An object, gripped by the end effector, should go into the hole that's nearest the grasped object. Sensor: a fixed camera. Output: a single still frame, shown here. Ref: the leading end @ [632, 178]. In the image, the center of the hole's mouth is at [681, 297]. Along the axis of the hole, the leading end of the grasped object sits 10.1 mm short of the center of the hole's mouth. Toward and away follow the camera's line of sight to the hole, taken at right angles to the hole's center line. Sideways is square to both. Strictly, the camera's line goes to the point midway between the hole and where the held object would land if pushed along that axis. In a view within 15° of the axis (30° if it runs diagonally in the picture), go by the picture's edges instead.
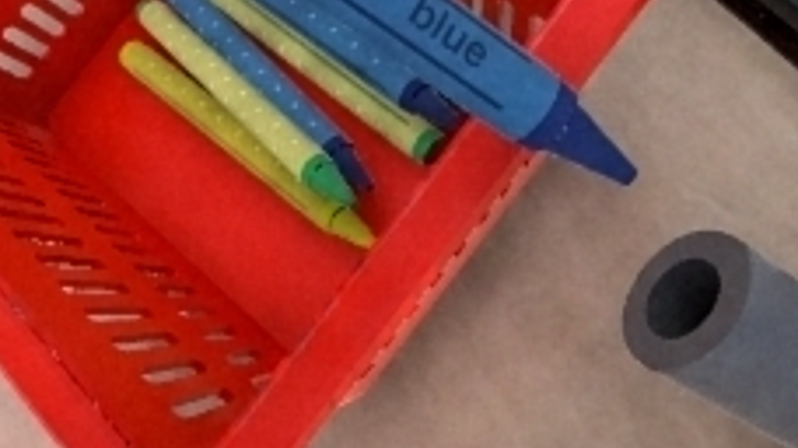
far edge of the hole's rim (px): [657, 280]
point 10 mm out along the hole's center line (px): [613, 255]
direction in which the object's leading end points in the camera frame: [0.82, 0.49, 0.29]
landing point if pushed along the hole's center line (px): [696, 222]
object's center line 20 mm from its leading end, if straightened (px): [487, 79]
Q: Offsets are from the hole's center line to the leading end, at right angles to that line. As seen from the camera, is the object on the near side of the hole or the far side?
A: far
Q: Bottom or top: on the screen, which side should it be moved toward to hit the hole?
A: bottom
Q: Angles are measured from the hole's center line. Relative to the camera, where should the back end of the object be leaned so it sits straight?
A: Toward the camera
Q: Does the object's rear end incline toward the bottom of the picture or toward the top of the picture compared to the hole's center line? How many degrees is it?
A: 1 deg up
